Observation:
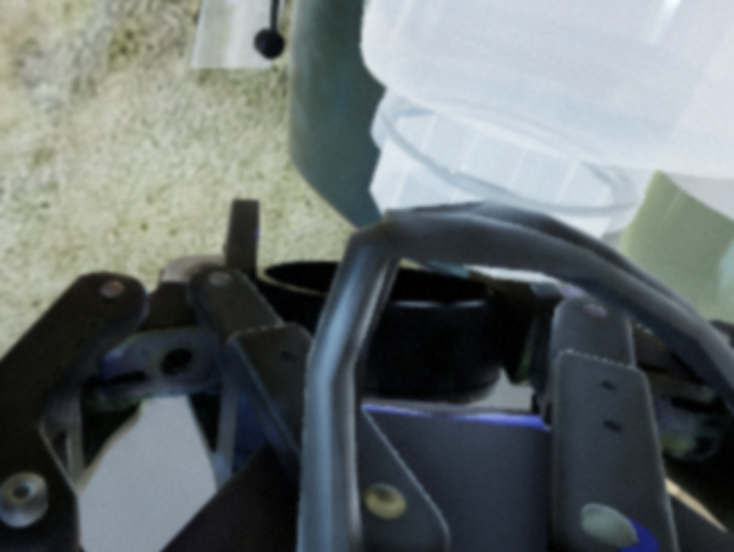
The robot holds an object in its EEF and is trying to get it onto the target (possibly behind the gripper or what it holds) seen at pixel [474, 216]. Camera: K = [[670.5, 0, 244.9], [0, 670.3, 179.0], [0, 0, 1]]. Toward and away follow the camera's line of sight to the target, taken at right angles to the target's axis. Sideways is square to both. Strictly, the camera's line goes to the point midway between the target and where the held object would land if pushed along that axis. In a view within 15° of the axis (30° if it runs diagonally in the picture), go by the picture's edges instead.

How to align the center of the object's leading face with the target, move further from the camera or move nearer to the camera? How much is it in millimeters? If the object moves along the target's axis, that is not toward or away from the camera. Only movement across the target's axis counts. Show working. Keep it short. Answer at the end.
Leading end at [375, 279], target at [474, 216]
Gap along the axis ≈ 15.9 mm
Pushed straight on, it lands at [396, 220]
Its miss has a component of 30.7 px nearer to the camera
Scale that way ≈ 1.96 px/mm
Offset = 30.7 / 1.96 = 15.7 mm
=> 15.7 mm further

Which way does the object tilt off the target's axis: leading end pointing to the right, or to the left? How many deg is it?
17° left

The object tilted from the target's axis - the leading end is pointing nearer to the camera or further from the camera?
Further

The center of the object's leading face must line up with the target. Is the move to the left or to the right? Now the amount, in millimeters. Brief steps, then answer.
Leading end at [375, 279], target at [474, 216]
Gap along the axis ≈ 15.9 mm
Pushed straight on, it lands at [396, 220]
Its miss has a component of 71.9 px to the left
Scale that way ≈ 4.71 px/mm
Offset = 71.9 / 4.71 = 15.3 mm
=> 15.3 mm right
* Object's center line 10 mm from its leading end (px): [372, 323]
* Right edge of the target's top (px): [587, 257]
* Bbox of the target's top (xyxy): [371, 165, 584, 283]
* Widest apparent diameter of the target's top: 227 px
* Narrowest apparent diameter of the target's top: 89 px
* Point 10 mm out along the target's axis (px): [459, 252]
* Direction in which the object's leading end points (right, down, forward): [0.06, -1.00, -0.02]
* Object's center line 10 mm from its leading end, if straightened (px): [363, 314]
